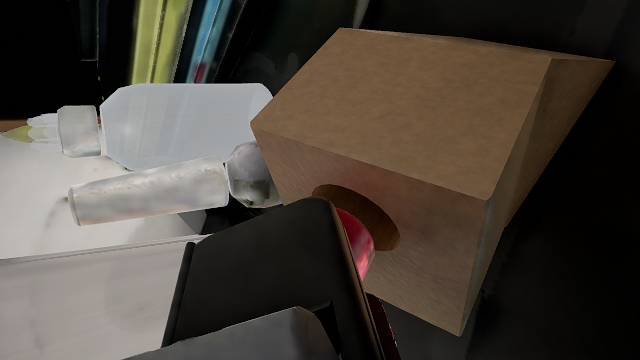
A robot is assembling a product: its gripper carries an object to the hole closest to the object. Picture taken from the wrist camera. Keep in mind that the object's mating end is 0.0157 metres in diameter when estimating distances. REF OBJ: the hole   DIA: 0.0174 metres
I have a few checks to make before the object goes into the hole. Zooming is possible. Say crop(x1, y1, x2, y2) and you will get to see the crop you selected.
crop(260, 120, 450, 310)
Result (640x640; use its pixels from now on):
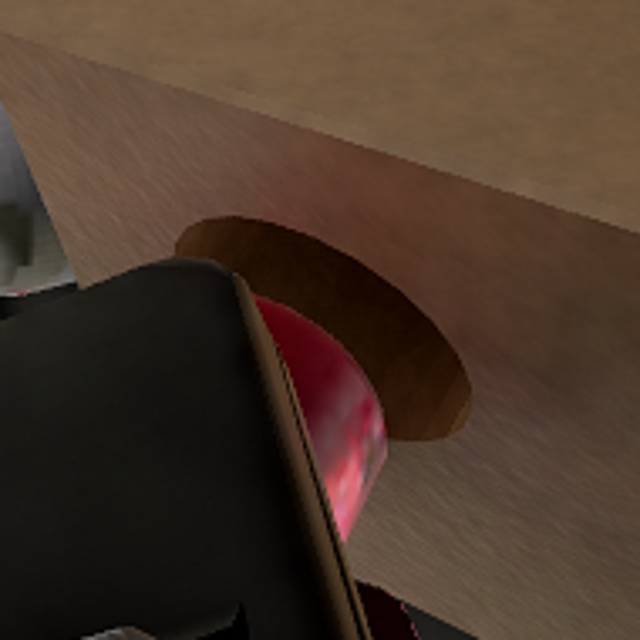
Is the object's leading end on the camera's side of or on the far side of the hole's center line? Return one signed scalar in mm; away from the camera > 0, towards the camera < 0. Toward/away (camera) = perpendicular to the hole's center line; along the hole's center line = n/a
0.3
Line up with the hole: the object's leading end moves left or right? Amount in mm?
Right, 0.4 mm
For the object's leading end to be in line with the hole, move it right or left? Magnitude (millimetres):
Right, 0.4 mm
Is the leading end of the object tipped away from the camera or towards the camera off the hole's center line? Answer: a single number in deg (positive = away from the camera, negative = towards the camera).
9
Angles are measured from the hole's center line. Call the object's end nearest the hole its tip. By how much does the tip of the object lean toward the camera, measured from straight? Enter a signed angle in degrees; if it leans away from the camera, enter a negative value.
-9°
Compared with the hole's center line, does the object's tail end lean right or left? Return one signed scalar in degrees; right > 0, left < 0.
-3
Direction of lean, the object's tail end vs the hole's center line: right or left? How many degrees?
Left, 3°
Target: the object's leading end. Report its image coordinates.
[280, 374]
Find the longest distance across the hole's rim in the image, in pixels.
342 px
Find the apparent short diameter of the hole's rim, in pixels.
153 px
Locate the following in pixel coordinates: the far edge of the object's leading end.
[243, 431]
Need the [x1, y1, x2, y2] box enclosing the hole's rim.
[173, 215, 472, 442]
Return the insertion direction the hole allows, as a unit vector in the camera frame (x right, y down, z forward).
[0.52, -0.71, 0.48]
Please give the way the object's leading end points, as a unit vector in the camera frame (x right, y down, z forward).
[0.53, -0.60, 0.60]
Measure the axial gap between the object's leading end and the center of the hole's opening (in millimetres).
2.9 mm
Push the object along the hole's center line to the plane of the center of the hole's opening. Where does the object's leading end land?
[307, 332]
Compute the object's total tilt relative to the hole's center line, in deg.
9°
